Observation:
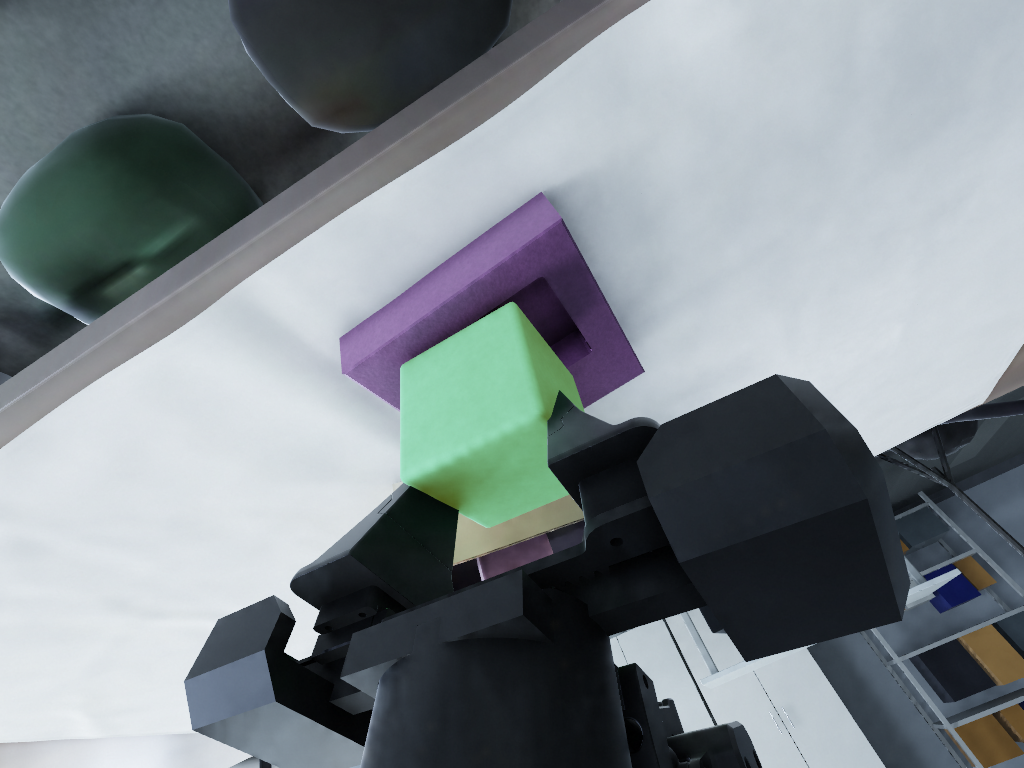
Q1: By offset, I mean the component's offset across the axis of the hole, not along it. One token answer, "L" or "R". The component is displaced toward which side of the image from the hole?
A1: L
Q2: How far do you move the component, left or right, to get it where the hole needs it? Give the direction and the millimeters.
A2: 15.1 mm right
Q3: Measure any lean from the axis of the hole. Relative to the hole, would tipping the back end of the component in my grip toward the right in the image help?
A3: Yes
